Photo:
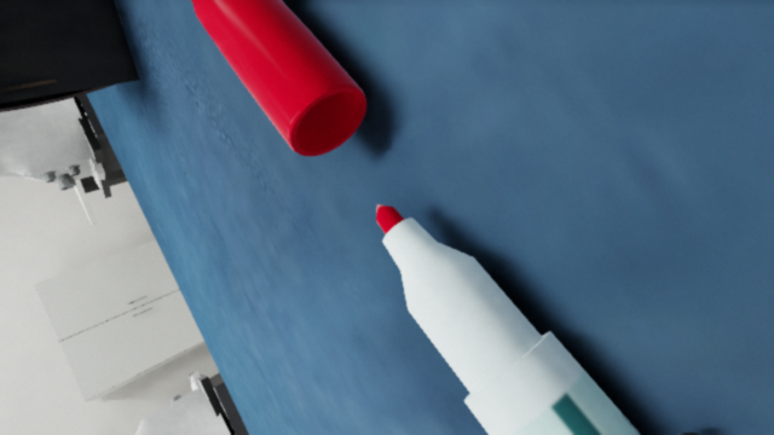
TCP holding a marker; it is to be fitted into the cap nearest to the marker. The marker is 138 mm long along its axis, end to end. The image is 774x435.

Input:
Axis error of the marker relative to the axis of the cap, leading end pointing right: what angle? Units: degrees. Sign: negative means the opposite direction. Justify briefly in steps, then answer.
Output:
Leading end at [376, 204]
30 mm back along its center line: [487, 341]
If it were straight, that would be at [485, 342]
The difference has a component of 1.9 px right
At about 6.35 px/mm, that's 1.9 / 6.35 = 0.3 mm
Its rear end leans asin(0.3 / 30) = 1° that way, so its leading end points left
Final answer: -1

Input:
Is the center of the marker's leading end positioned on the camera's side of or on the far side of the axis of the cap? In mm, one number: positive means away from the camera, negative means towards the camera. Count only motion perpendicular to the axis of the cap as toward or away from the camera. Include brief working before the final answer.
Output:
Leading end at [376, 204], cap at [330, 123]
Gap along the axis ≈ 16.7 mm
Pushed straight in, it lands at [327, 141]
Its miss has a component of 12.5 px away from the camera
Scale that way ≈ 2.97 px/mm
Offset = 12.5 / 2.97 = 4.2 mm
Final answer: 4.2

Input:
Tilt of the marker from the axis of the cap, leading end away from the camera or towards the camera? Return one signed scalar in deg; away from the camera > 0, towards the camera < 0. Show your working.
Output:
If it were straight, the marker would be seen about 68° from end-on
It's seen about 67° from end-on
Its rear end leans 68 - 67 = 1° towards the camera, so its leading end points away from the camera
Final answer: 1

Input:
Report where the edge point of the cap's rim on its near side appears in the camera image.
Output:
[315, 104]

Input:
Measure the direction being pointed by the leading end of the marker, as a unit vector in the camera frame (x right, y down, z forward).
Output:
[-0.59, -0.73, 0.35]

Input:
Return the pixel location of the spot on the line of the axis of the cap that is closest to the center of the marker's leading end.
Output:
[382, 188]
